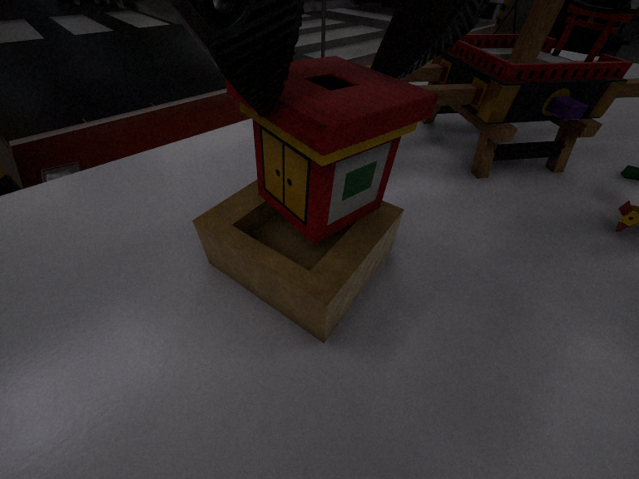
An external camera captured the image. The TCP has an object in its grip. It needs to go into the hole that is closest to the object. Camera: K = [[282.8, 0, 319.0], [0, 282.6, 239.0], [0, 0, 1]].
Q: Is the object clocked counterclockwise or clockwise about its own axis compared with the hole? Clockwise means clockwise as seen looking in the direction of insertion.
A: clockwise

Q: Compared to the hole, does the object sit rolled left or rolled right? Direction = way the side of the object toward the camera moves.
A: left

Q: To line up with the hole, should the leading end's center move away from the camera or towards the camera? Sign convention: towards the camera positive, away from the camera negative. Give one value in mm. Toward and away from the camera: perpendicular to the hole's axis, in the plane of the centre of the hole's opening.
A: +14

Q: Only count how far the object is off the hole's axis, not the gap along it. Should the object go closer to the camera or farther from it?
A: Closer

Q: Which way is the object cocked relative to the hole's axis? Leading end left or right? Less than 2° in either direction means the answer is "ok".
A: left

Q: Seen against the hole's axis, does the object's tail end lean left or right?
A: right

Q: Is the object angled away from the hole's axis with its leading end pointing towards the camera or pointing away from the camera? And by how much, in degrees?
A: 0.6° towards

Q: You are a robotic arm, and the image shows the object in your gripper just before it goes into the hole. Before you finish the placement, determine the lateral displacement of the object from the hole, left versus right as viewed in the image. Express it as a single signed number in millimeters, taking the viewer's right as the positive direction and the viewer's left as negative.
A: +12 mm

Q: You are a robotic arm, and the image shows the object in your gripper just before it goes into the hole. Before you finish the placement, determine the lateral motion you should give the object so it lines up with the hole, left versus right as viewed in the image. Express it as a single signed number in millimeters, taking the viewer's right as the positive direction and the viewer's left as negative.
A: -12 mm
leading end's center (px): [319, 201]
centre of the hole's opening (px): [300, 218]
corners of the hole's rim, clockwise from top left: [231, 225], [293, 180], [364, 212], [309, 271]
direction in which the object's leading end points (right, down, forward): [-0.08, 0.70, 0.71]
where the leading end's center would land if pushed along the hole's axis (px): [319, 204]
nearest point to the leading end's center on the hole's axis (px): [299, 215]
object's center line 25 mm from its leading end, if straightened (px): [320, 165]
